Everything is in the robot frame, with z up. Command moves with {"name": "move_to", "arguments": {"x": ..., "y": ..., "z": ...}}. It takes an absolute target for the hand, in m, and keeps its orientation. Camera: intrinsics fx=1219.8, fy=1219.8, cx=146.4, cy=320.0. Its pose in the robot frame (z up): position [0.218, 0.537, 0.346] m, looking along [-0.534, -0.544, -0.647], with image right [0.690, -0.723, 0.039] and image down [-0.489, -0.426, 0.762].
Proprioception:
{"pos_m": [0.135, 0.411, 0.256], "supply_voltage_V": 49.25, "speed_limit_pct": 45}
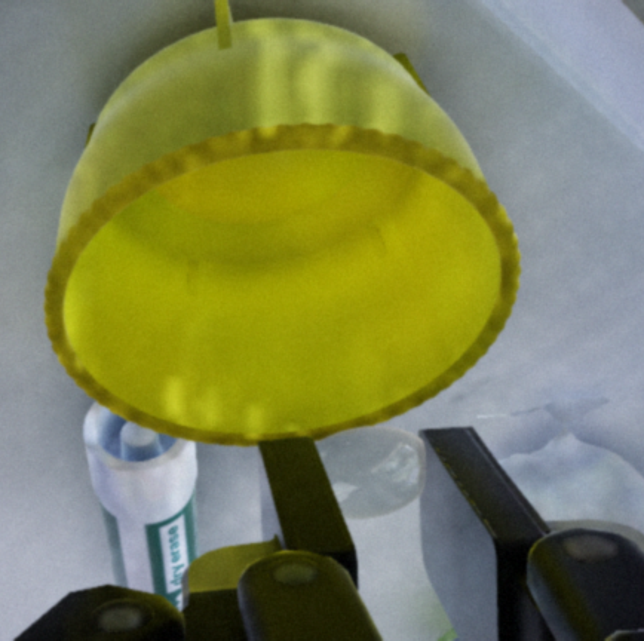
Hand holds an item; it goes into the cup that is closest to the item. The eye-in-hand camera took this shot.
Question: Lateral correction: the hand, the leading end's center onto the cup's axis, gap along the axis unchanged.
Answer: {"name": "move_to", "arguments": {"x": 0.146, "y": 0.439, "z": 0.256}}
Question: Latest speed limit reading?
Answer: 45%
